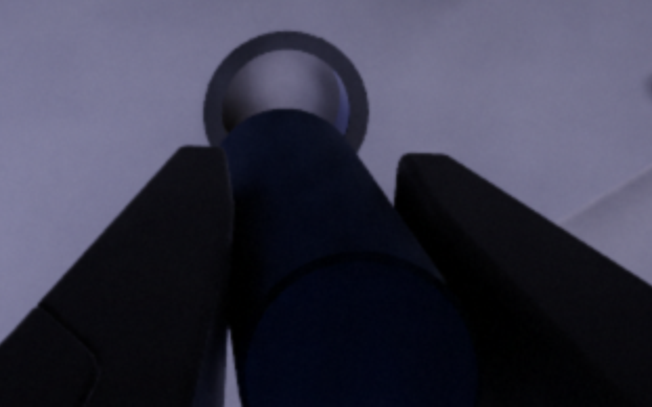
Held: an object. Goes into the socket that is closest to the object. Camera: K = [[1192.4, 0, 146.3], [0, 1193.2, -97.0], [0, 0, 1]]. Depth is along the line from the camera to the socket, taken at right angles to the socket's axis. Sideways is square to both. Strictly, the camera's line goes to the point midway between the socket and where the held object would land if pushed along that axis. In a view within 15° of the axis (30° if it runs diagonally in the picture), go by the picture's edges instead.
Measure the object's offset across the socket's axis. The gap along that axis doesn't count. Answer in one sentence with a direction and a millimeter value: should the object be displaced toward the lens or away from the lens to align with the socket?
It should be displaced 2.5 mm away from the lens.
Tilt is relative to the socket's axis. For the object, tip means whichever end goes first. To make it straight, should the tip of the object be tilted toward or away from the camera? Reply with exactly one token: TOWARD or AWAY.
TOWARD
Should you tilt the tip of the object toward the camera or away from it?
toward
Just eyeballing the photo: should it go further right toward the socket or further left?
It should go further right.
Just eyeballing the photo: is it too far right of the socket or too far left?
It's too far left.
